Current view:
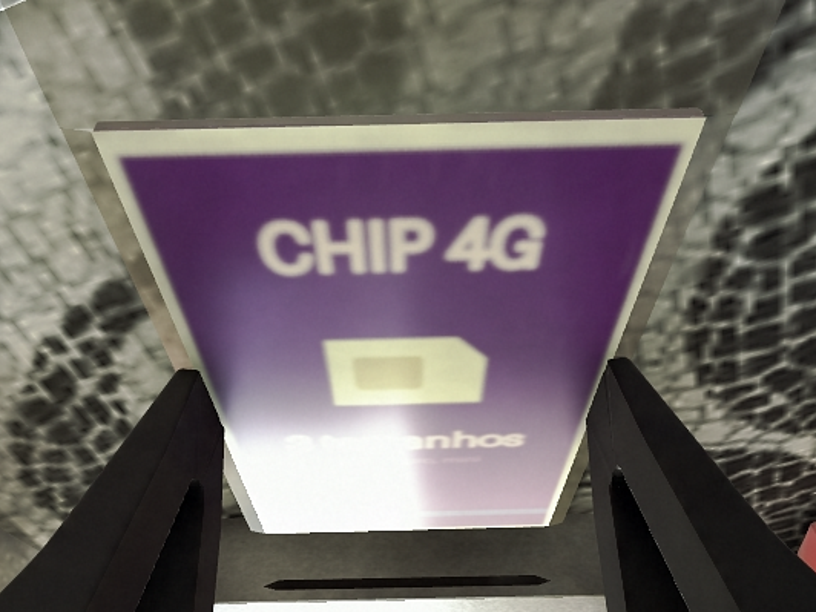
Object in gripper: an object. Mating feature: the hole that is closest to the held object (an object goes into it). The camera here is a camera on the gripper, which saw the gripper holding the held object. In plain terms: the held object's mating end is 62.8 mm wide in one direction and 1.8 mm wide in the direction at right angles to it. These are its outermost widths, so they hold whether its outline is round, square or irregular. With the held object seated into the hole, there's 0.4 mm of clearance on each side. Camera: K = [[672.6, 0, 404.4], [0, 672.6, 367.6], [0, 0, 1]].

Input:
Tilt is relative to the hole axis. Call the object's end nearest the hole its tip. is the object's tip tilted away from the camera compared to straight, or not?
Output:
yes
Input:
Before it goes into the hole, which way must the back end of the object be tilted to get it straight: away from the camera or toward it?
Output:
The back end must be tilted 14.3° away from the camera.
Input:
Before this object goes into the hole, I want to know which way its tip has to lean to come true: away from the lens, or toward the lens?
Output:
Toward the lens
